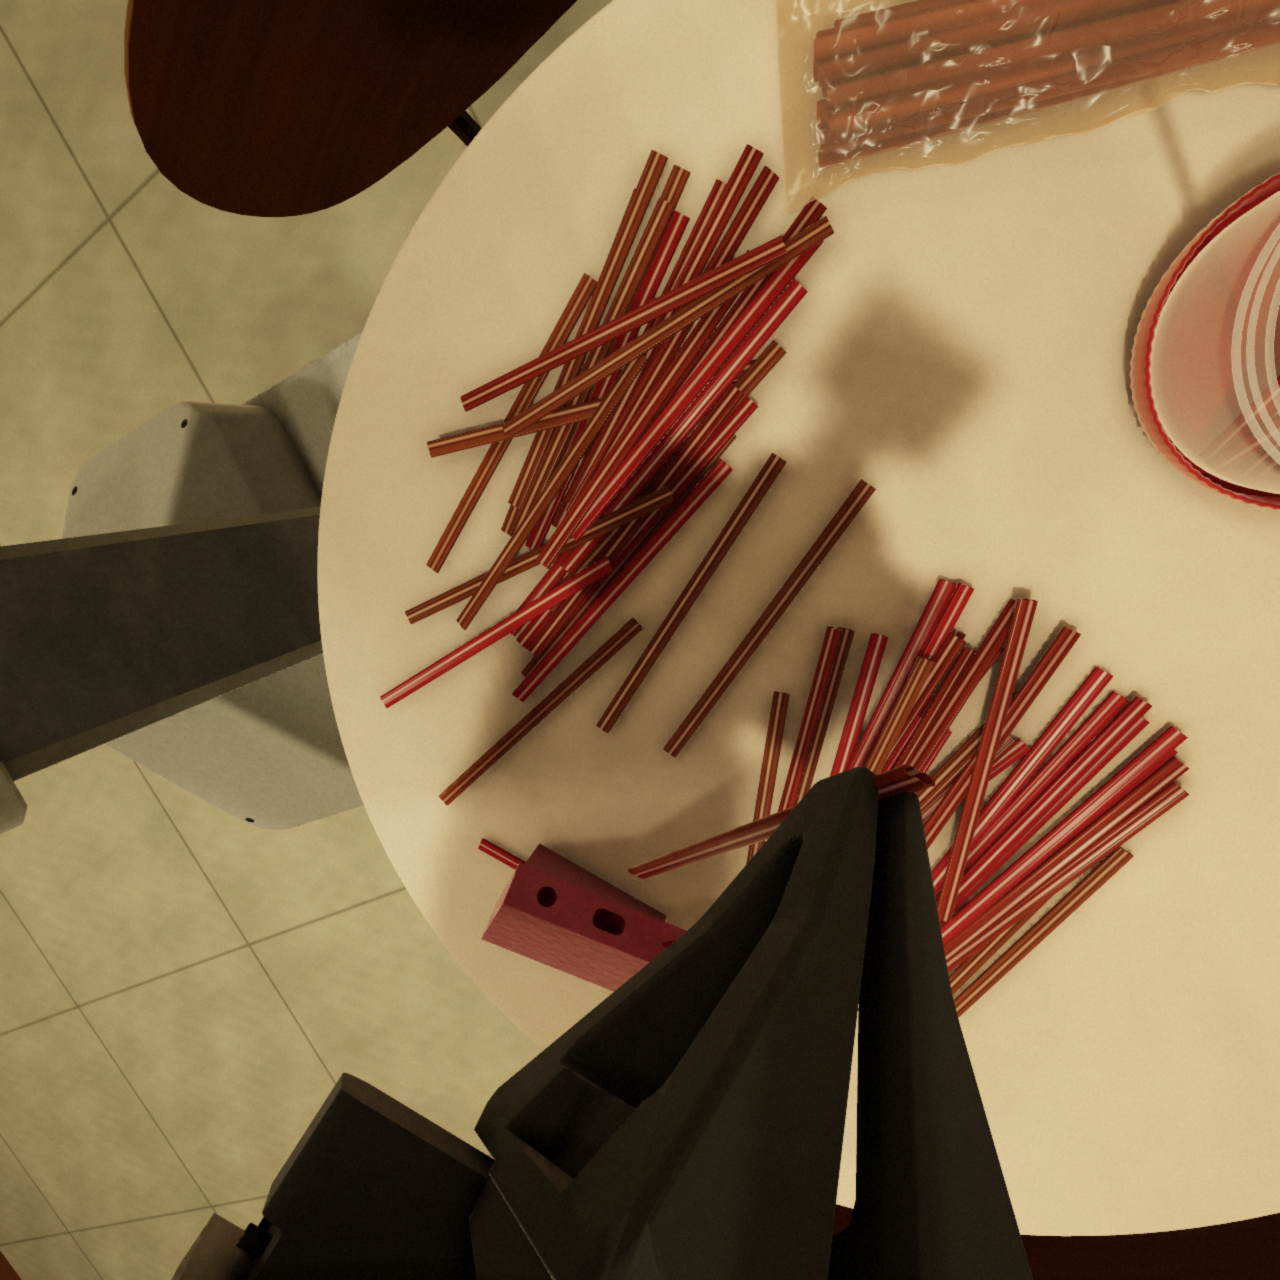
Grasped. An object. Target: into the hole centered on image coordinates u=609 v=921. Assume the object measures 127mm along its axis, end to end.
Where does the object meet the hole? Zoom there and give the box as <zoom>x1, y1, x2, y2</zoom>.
<zoom>560, 800, 730, 970</zoom>
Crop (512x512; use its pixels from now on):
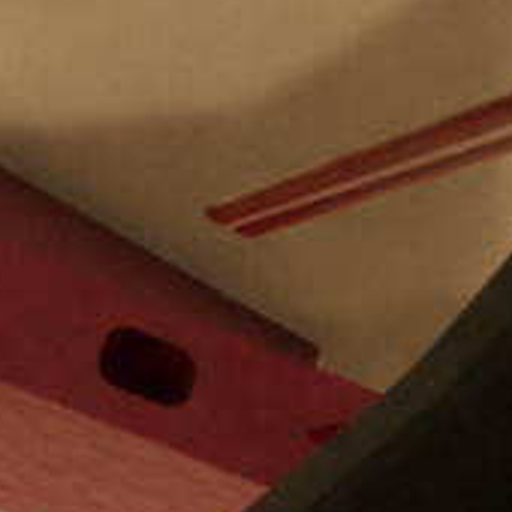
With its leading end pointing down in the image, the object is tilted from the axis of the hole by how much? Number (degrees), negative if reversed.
-8
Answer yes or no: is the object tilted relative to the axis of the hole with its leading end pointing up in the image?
yes
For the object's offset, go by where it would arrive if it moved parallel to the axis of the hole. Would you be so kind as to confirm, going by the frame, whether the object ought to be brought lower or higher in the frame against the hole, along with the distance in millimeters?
Lower, 9.5 mm
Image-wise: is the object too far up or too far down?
Too far up
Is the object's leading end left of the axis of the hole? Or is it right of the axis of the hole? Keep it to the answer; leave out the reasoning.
right
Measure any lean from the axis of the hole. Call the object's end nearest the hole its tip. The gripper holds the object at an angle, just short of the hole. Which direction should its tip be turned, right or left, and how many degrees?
Right, 3 degrees
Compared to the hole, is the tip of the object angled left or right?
Left.
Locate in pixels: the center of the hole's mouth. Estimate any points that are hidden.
(147, 366)
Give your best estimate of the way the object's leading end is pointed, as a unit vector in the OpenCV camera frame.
[-0.34, 0.40, 0.85]
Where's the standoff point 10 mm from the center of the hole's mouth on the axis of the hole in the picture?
(173, 345)
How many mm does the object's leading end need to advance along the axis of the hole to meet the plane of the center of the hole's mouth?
22.7 mm
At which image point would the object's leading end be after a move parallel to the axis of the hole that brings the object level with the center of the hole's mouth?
(170, 277)
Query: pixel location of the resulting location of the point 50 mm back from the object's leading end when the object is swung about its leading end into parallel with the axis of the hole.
(409, 57)
